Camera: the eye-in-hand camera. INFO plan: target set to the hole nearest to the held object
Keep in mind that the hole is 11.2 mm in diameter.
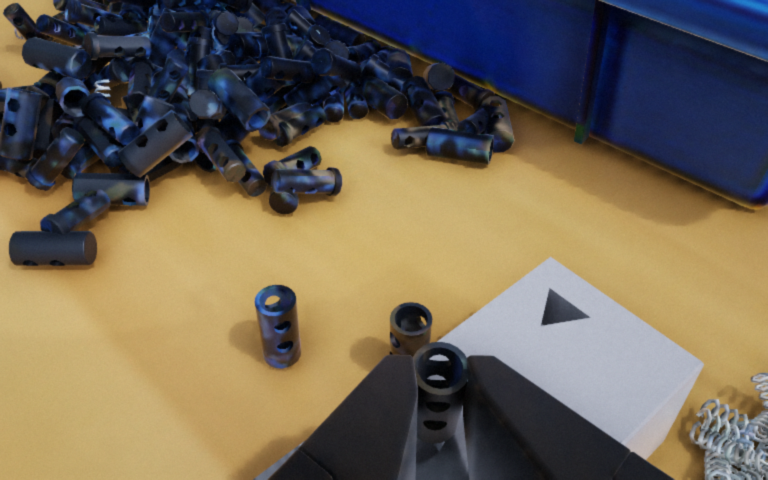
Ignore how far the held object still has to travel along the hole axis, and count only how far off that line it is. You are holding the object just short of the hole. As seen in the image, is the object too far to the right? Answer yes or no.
Yes
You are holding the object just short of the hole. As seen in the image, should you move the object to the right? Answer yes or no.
No
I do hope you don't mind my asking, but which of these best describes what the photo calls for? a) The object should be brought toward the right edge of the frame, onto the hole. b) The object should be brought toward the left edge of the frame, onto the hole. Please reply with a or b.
b
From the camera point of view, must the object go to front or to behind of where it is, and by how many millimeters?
To front, 1.7 mm
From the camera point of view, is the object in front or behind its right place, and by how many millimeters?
Behind, 1.7 mm
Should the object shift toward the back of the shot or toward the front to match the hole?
Toward the front
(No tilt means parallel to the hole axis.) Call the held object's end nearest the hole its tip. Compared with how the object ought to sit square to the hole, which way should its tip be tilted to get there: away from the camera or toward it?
Toward it
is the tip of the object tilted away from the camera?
yes
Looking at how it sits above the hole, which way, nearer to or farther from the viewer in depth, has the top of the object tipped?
Toward the viewer
